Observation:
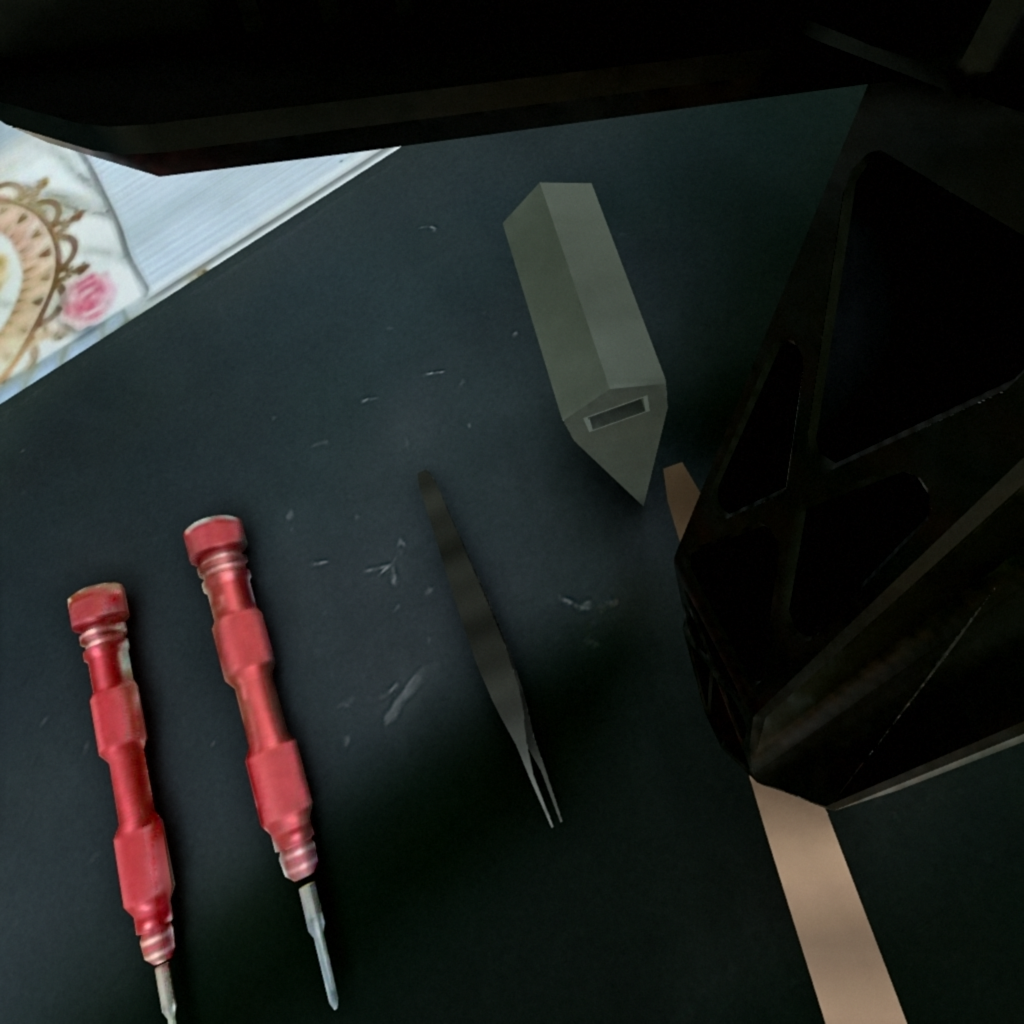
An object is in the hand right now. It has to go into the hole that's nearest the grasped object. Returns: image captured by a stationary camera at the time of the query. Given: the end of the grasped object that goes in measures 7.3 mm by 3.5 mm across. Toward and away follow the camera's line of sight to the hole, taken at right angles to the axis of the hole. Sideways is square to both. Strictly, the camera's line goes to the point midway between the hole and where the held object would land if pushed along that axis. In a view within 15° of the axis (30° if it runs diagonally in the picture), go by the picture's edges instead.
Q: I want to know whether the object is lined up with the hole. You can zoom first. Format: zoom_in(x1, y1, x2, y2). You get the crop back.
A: zoom_in(510, 300, 750, 540)
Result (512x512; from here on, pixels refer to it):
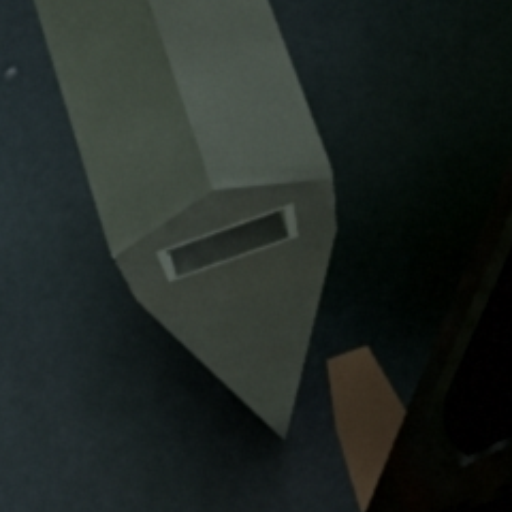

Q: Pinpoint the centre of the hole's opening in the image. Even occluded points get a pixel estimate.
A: (228, 244)

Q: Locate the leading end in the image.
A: (349, 356)

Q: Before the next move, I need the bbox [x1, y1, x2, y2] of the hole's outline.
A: [166, 208, 289, 277]

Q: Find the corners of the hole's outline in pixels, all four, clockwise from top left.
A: (166, 250), (284, 208), (289, 237), (176, 277)

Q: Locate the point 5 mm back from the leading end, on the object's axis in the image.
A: (369, 414)

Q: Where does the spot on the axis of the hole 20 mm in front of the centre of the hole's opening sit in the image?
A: (310, 486)

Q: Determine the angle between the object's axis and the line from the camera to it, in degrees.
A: 73°

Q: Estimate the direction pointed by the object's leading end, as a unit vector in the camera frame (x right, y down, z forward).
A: [-0.23, -0.93, 0.30]

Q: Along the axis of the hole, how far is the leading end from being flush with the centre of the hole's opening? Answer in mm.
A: 9.2 mm

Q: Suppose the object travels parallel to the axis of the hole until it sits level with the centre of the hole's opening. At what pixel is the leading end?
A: (312, 255)

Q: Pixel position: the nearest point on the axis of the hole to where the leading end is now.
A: (264, 351)

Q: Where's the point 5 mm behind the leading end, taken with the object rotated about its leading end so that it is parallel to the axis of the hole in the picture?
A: (369, 414)

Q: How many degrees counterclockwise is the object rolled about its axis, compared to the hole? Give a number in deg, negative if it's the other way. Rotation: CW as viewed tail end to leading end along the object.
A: 7

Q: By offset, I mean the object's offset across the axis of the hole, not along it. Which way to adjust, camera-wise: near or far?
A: Near.
